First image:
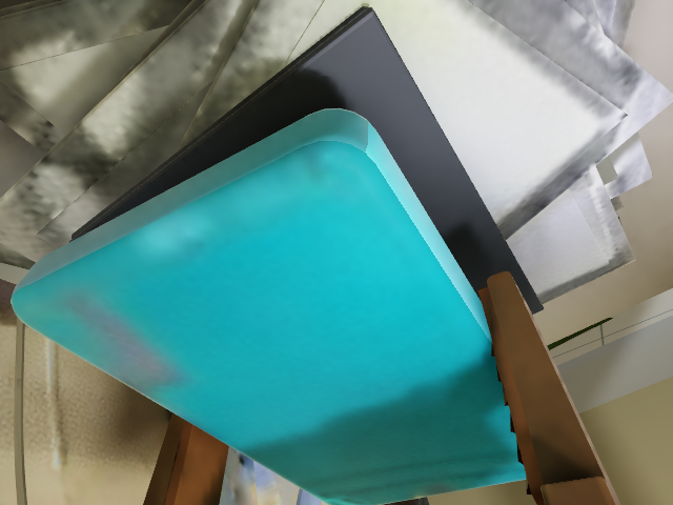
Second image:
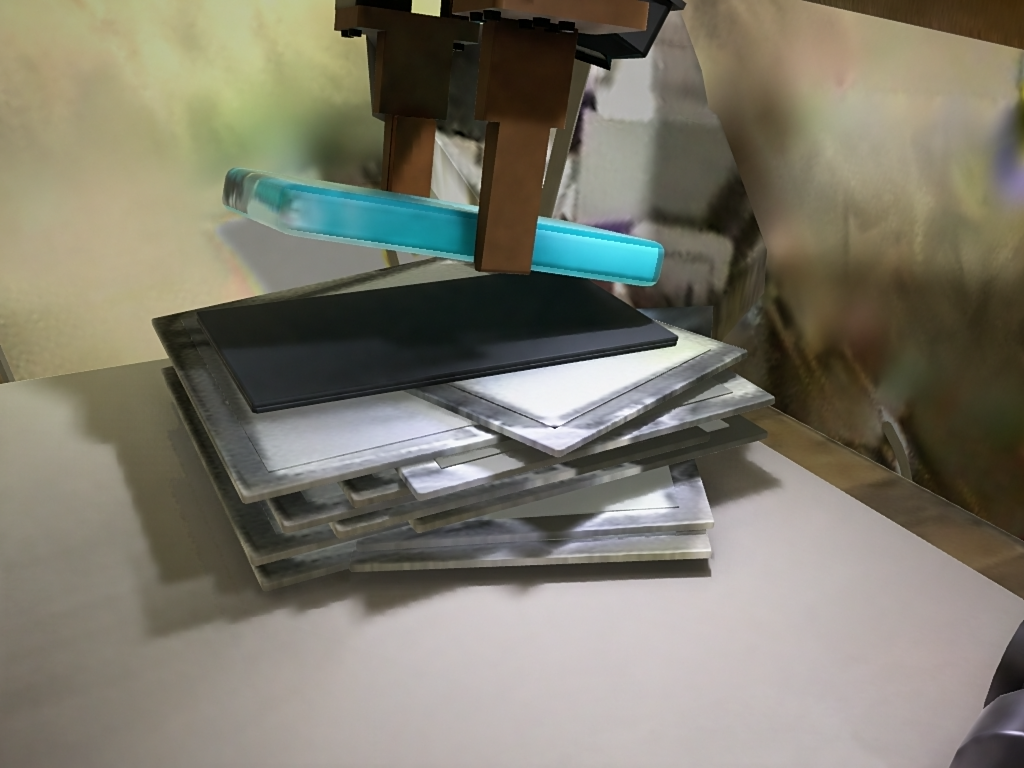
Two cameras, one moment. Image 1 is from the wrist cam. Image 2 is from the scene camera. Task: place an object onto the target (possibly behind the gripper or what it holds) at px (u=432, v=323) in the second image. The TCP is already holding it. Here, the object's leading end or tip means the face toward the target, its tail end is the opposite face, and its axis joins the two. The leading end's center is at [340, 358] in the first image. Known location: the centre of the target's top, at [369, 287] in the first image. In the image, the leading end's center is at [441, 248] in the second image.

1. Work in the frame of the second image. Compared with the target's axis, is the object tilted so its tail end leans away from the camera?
Yes

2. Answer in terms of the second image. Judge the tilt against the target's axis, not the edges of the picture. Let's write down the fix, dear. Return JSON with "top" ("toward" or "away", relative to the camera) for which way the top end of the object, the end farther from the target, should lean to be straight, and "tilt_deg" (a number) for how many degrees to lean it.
{"top": "toward", "tilt_deg": 13.3}

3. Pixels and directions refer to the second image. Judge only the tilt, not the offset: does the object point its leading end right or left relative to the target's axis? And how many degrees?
Left, 10.0 degrees

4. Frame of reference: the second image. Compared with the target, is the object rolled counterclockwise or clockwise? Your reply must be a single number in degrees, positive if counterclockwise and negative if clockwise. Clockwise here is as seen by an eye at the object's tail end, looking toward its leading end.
-0.9

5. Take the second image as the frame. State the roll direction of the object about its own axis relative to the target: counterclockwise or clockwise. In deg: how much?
Clockwise, 0.9 degrees

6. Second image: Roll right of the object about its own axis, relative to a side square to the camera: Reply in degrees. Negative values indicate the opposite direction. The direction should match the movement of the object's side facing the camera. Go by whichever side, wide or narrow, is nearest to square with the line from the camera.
22.0

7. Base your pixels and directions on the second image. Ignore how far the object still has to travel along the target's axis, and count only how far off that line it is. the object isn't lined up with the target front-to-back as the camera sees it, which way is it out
back, away from the camera

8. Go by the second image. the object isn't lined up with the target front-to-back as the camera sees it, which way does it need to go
forward, toward the camera

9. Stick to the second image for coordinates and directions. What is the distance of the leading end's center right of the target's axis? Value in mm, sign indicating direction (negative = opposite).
2.5

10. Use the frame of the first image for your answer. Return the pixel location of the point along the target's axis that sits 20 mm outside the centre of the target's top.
[392, 358]

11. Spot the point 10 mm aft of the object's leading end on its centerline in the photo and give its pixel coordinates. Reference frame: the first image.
[337, 399]

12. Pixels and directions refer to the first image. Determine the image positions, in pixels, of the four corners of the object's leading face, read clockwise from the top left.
[31, 262], [338, 66], [564, 427], [340, 473]

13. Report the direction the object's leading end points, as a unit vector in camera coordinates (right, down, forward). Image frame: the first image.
[0.05, -0.68, 0.73]

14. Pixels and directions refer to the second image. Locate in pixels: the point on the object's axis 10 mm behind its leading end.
[447, 211]

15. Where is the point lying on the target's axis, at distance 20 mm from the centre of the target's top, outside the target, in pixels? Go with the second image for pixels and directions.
[431, 251]

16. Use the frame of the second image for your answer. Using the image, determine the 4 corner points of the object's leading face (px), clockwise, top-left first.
[218, 207], [559, 258], [673, 291], [278, 235]

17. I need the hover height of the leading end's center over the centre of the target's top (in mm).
17.5 mm

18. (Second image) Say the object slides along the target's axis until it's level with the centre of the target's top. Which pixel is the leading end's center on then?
[441, 308]

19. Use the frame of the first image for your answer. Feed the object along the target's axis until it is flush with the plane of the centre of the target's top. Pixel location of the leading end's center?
[325, 294]

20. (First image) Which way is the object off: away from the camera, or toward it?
toward

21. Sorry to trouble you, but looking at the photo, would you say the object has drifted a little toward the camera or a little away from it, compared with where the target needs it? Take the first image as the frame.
toward
